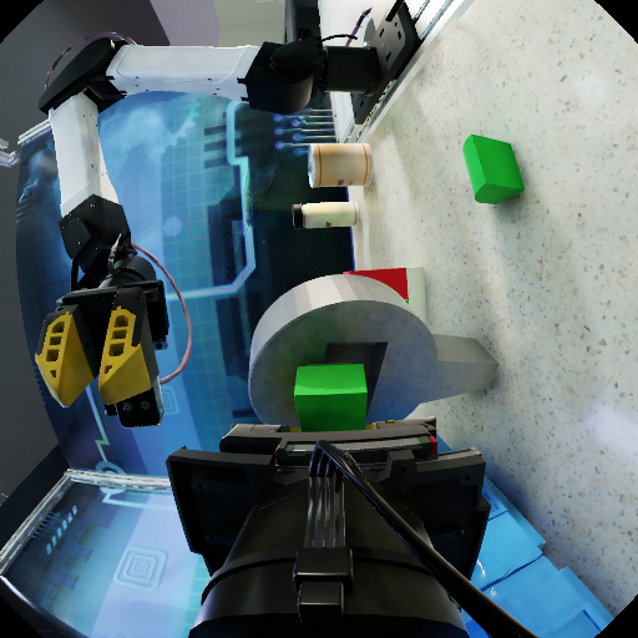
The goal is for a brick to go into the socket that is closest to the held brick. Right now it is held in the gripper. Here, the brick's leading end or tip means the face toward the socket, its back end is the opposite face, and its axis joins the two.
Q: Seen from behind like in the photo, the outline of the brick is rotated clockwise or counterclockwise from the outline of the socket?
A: counterclockwise

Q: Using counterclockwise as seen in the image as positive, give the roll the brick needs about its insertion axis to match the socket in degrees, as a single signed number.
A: -10

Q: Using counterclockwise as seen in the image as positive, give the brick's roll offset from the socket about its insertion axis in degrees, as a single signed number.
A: 10

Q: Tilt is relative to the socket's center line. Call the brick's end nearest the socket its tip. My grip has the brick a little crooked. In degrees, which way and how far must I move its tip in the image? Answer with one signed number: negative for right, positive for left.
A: 10°

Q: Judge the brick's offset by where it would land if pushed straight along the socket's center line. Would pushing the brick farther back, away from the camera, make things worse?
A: Yes

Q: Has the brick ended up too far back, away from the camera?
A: Yes

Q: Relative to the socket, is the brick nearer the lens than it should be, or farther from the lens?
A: Farther

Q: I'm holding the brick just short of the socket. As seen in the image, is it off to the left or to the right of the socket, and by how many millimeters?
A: To the left, 10 mm

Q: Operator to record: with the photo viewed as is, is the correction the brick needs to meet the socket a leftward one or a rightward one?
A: Rightward
